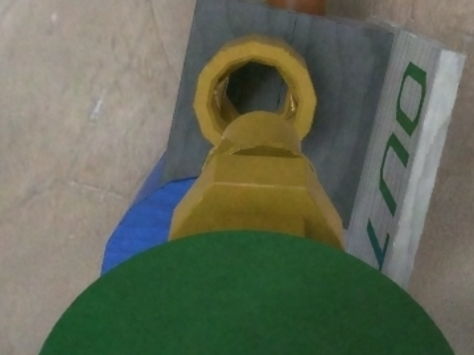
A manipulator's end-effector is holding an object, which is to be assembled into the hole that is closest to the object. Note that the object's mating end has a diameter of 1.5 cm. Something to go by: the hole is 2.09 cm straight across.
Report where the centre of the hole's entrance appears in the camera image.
(254, 103)
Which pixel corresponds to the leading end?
(261, 139)
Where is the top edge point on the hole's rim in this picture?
(254, 57)
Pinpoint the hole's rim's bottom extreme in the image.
(254, 147)
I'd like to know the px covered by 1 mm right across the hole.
4.2
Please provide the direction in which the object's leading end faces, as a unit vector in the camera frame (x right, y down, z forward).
[0.05, -0.47, 0.88]
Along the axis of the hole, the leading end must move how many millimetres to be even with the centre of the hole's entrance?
Unclear from nearly end-on: roughly 24 to 42 mm. A look from the side would help.
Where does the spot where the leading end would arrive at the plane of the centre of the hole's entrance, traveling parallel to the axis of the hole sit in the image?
(264, 104)
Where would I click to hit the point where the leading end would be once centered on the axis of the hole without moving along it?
(249, 138)
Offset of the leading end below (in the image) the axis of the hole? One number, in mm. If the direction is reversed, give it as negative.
0.3
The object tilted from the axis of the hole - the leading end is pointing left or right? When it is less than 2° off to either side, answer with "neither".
neither
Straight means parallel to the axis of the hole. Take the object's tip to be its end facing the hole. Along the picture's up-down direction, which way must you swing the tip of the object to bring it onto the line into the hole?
Downward
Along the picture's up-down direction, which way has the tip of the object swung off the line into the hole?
Upward
